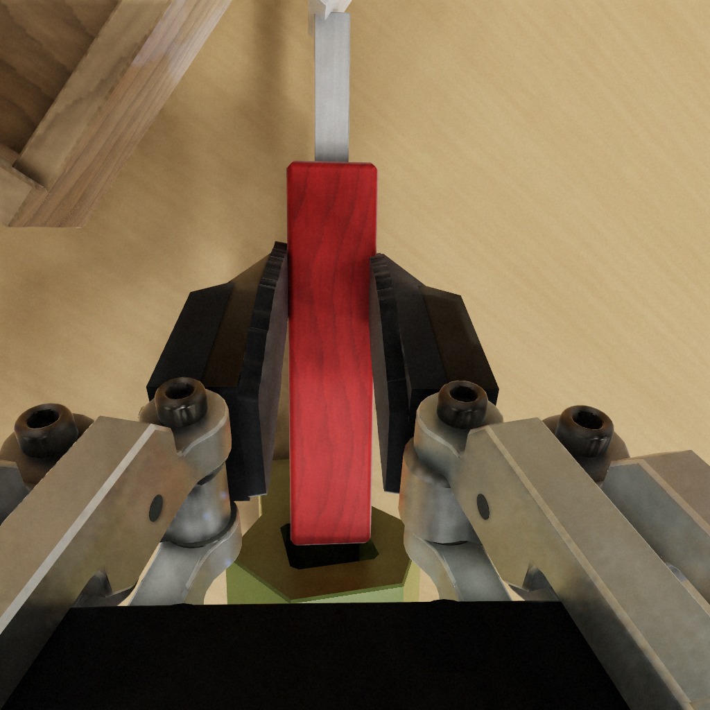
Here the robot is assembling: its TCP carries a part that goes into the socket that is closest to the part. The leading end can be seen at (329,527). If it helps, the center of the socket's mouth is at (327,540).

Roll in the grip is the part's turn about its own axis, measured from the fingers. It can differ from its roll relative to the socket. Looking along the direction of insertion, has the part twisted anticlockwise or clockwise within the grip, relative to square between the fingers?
anticlockwise
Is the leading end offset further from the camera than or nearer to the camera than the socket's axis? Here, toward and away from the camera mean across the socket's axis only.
Further
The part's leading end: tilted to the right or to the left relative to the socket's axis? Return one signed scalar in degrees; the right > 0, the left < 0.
0
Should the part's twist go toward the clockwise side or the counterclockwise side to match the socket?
counterclockwise
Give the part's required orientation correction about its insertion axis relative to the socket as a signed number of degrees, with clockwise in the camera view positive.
-9°
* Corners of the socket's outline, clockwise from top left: (279,524), (358,515), (381,558), (291,570)
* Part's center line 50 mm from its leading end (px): (330,318)
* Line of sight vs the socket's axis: 60°
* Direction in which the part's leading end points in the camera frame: [-0.01, 0.98, 0.21]
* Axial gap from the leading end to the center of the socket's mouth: 2.2 mm
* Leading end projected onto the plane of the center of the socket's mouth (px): (329,535)
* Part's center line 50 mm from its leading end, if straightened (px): (329,318)
